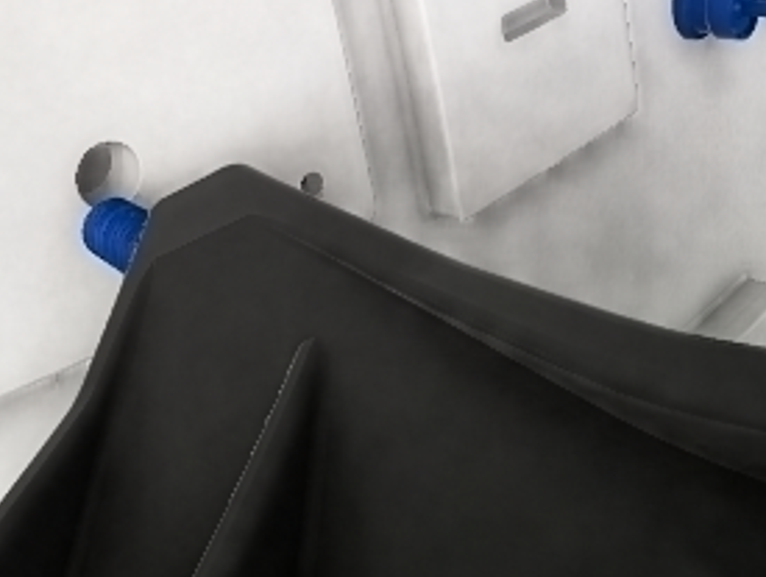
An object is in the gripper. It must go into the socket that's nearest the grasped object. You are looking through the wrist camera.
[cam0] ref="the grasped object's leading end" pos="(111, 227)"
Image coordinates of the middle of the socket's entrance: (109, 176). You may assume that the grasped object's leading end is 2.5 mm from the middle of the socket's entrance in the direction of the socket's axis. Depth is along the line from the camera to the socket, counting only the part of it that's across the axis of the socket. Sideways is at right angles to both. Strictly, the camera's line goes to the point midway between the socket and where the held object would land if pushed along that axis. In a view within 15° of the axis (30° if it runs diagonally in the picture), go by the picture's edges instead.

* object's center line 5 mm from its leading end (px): (128, 237)
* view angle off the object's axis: 29°
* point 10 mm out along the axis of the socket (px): (144, 192)
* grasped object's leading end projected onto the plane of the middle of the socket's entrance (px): (102, 222)
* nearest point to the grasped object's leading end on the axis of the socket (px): (117, 180)
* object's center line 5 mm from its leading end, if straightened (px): (127, 236)

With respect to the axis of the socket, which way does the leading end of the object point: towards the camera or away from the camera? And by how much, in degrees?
towards, 1°

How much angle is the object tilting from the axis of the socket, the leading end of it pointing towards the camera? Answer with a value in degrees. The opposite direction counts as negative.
1

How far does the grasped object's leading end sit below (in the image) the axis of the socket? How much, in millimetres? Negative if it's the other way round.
6

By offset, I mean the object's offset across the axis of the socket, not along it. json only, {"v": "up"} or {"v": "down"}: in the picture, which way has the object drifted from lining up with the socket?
{"v": "down"}
